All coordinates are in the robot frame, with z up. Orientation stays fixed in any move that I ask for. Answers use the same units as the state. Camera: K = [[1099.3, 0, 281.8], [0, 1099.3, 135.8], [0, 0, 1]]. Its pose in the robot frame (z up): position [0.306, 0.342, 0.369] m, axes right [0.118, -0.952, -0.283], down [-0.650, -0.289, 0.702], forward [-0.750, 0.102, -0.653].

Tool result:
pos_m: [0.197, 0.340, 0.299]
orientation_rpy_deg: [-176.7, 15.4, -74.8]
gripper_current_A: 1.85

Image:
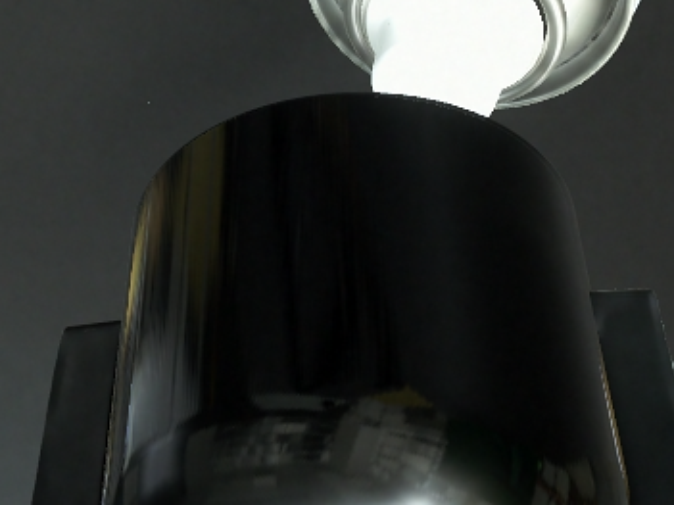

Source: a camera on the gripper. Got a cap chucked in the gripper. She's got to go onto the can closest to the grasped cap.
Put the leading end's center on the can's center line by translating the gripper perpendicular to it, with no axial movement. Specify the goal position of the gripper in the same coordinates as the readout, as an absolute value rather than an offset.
[0.198, 0.336, 0.299]
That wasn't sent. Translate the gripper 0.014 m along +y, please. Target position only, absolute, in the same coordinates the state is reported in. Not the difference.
[0.197, 0.354, 0.299]
